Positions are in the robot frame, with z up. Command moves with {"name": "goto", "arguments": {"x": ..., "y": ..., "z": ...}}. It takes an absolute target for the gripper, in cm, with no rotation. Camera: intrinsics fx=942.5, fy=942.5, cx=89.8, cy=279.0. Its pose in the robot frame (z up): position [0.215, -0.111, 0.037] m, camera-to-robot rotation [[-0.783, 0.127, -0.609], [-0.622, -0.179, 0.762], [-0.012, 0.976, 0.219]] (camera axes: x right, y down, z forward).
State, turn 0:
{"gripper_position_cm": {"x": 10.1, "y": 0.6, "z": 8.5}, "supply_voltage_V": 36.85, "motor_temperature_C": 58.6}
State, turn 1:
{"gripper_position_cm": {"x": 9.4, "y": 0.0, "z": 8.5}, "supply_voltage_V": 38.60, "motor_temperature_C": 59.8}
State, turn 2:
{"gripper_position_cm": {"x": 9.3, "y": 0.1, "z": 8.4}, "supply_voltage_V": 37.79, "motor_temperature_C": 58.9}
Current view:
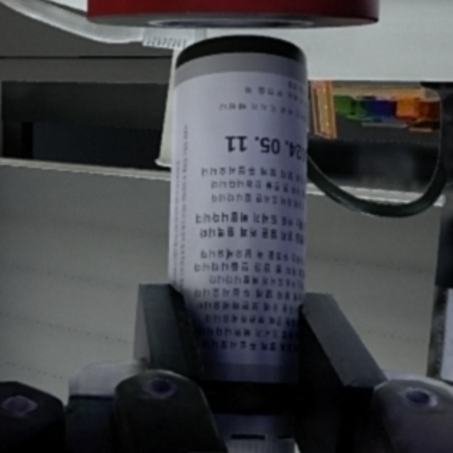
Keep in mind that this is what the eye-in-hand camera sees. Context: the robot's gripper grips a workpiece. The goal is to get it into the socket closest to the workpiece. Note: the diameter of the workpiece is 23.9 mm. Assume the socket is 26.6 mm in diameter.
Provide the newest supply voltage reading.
37.79 V
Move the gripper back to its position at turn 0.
{"name": "goto", "arguments": {"x": 10.1, "y": 0.6, "z": 8.5}}
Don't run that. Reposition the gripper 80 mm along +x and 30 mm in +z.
{"name": "goto", "arguments": {"x": 17.3, "y": 0.1, "z": 11.4}}
